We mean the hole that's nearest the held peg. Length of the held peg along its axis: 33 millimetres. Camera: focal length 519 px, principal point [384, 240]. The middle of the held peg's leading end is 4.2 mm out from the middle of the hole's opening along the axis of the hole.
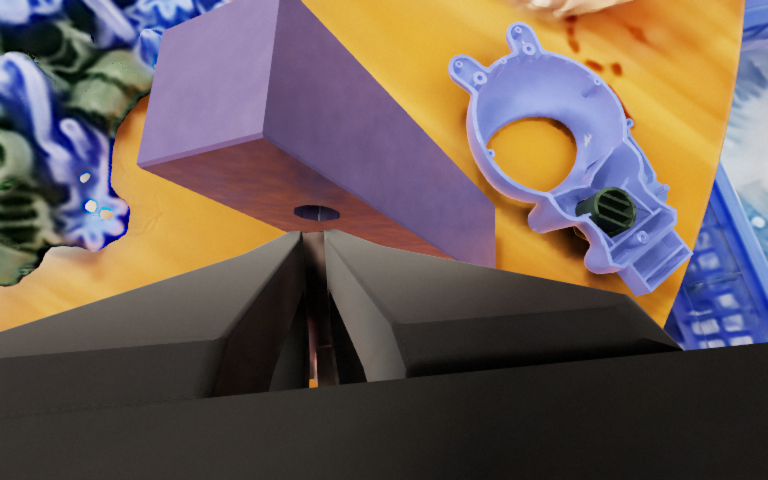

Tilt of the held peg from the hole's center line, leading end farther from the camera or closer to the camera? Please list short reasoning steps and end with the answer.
If it were straight, the held peg would be seen about 73° from end-on
It's seen about 91° from end-on
Its tail end leans 91 - 73 = 18° farther from the camera, so its leading end points closer to the camera
Final answer: closer
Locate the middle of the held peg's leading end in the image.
[313, 232]
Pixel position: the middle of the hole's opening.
[316, 213]
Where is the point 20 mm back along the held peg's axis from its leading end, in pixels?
[319, 326]
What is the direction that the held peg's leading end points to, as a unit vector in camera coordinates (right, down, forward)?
[-0.06, -1.00, -0.04]
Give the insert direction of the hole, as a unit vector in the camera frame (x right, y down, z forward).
[0.05, -0.96, 0.28]
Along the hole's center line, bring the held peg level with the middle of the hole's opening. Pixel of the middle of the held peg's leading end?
[315, 213]
